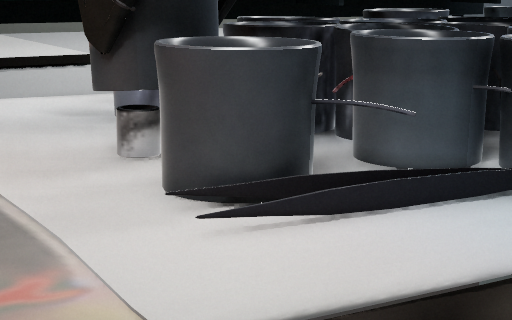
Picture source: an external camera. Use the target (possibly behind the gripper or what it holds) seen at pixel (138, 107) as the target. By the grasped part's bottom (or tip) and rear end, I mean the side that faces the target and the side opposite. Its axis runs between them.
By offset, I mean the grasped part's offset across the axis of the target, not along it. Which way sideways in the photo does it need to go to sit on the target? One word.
left

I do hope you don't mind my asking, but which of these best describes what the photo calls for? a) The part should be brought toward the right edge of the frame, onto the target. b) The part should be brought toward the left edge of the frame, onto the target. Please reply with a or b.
b

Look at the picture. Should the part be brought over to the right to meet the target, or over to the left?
left

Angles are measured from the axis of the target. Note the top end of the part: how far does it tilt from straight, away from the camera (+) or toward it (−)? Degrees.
5°

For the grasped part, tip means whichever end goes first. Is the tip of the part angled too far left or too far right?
Too far right

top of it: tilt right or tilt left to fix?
right
